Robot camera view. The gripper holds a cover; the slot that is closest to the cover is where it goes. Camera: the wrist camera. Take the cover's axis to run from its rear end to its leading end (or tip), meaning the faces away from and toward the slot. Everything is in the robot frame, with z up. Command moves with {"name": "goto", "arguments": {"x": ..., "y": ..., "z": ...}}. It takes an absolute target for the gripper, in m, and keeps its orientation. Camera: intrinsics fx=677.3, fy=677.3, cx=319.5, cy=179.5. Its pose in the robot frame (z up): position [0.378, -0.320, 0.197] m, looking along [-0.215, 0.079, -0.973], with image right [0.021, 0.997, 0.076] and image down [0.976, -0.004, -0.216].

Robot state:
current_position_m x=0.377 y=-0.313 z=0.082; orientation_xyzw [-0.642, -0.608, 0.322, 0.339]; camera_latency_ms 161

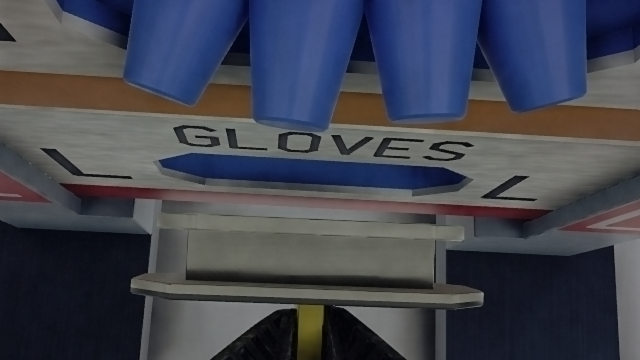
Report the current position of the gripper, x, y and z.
x=0.377 y=-0.313 z=0.082
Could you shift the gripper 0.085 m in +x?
{"name": "goto", "arguments": {"x": 0.462, "y": -0.313, "z": 0.082}}
